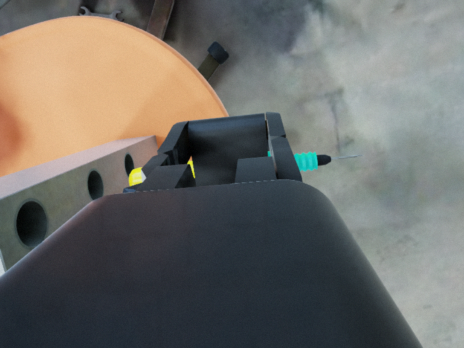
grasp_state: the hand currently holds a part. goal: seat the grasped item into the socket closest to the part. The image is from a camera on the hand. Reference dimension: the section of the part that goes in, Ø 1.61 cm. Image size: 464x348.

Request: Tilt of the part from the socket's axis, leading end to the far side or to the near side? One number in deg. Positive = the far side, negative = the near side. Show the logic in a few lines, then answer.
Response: If it were straight, the part would be seen about 70° from end-on
It's seen about 68° from end-on
Its rear end leans 70 - 68 = 2° to the near side, so its leading end points to the far side
So: 2
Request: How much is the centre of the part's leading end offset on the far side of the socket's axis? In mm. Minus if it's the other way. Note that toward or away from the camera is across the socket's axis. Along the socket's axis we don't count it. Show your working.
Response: Leading end at (131,182), socket at (95,186)
Gap along the axis ≈ 23.5 mm
Pushed straight in, it lands at (92,186)
Its miss has a component of 3.1 px to the near side
Scale that way ≈ 0.8 px/mm
Offset = 3.1 / 0.8 = 3.9 mm
So: -3.9
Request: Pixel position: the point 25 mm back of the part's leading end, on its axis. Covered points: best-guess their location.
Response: (173,177)
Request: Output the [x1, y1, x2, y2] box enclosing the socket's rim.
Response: [87, 170, 103, 202]
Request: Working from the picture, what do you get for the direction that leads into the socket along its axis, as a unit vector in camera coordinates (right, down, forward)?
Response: [-0.99, 0.11, 0.05]
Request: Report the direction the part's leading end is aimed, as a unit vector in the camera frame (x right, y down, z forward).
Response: [-0.99, 0.11, 0.09]
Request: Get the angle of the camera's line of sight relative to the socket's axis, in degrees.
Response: 64
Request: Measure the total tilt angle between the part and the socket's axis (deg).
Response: 2
